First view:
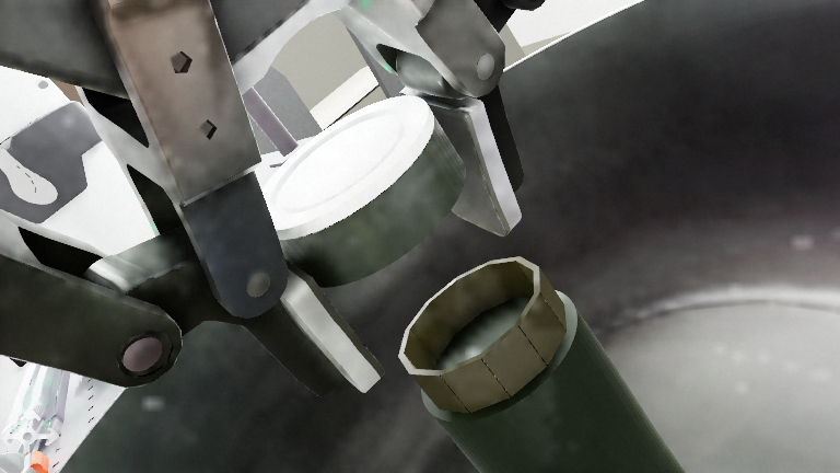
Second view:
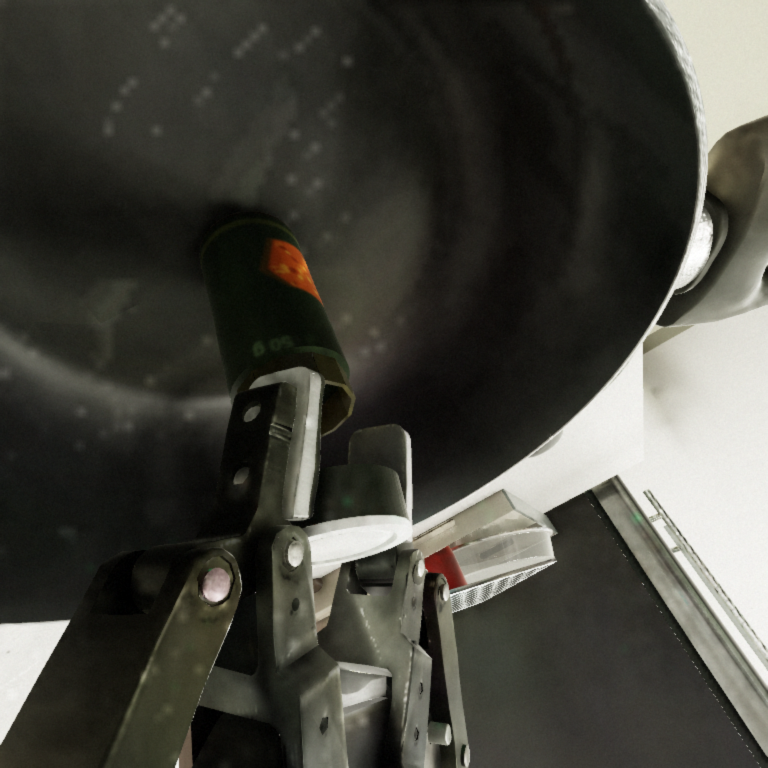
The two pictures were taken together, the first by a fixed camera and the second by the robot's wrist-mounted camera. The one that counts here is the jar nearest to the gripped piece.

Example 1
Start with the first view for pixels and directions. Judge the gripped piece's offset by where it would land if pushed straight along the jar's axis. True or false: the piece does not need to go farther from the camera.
True

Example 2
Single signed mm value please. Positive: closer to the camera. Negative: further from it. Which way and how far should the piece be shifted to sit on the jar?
1

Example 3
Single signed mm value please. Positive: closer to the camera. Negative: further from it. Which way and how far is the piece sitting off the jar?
-1

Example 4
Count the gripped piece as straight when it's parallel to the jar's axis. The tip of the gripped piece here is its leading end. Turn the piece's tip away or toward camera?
toward

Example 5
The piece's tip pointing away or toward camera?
away

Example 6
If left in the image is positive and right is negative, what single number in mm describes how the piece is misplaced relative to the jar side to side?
+2 mm

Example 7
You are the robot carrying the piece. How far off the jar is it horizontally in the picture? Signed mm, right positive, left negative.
-2 mm

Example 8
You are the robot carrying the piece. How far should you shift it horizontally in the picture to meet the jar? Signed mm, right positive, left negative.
+2 mm
